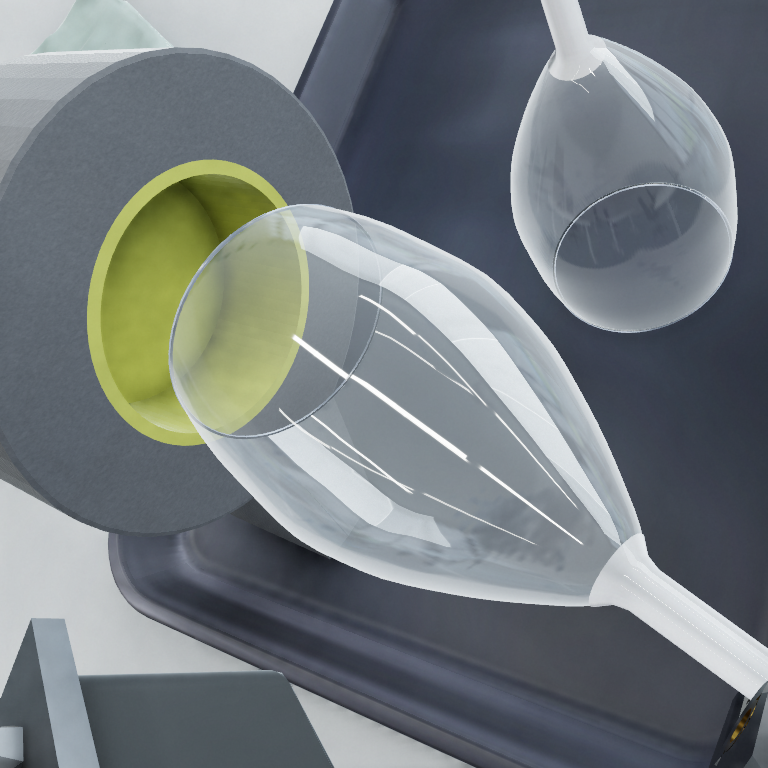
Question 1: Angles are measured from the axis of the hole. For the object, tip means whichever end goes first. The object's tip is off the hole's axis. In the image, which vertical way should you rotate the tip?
Down

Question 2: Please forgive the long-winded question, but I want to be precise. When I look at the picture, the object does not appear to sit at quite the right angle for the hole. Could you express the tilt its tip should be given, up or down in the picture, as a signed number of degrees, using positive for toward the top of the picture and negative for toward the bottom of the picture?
-16°

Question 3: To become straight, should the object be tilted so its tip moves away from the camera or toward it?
It should be tilted so its tip moves toward the camera.

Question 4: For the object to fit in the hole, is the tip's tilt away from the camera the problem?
Yes

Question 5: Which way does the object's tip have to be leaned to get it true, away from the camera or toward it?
Toward

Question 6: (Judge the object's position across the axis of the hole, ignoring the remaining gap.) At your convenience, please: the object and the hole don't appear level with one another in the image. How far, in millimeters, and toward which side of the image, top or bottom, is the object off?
Toward the bottom, 0.8 mm

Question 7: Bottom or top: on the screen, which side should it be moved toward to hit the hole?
top
